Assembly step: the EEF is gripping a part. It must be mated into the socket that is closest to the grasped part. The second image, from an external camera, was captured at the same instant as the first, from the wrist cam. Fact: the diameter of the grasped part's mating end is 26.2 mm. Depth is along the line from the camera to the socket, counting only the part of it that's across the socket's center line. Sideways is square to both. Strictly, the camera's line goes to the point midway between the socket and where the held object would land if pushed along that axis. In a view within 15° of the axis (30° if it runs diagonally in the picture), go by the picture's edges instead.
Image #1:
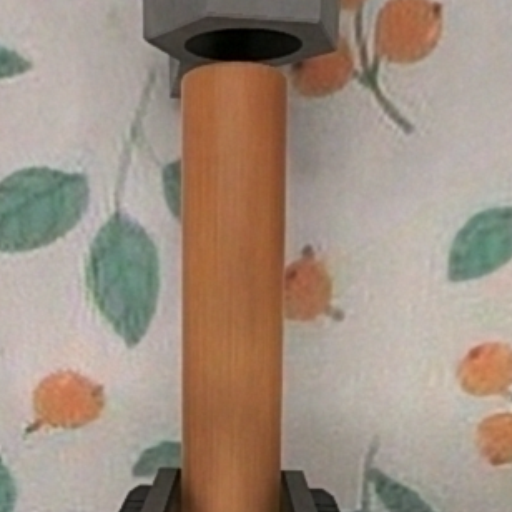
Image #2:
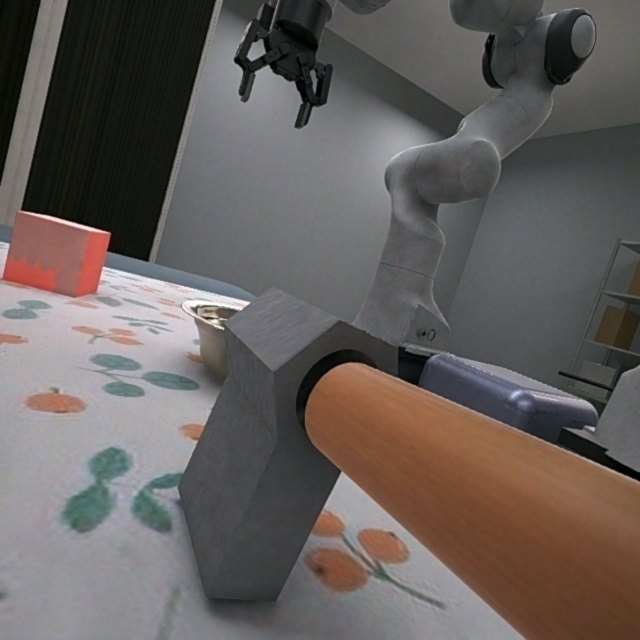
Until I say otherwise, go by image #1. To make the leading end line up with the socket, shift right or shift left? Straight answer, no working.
Right
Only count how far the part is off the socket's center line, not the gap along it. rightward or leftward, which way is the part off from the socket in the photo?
leftward
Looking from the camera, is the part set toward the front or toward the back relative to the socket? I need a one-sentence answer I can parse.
It is set toward the back.
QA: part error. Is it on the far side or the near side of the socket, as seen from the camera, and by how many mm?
Far side, 1.0 mm
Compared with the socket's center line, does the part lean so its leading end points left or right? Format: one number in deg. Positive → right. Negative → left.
-0.4
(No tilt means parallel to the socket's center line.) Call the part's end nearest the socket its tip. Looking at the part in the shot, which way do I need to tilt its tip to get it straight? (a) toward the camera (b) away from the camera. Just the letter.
a
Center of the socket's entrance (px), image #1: (243, 46)
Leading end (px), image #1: (234, 78)
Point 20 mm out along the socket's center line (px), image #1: (241, 138)
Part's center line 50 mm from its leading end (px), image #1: (232, 291)
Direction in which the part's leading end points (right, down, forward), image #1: [0.01, -0.99, -0.16]
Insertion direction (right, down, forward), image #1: [0.01, -0.97, -0.24]
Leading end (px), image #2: (345, 408)
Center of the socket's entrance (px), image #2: (340, 396)
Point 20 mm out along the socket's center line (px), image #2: (379, 427)
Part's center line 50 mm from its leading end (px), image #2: (495, 505)
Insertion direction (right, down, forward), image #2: [-0.43, -0.23, 0.87]
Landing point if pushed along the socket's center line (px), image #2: (334, 398)
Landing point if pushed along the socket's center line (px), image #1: (235, 47)
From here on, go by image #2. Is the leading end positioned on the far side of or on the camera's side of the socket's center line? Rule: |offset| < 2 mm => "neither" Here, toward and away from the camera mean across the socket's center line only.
neither
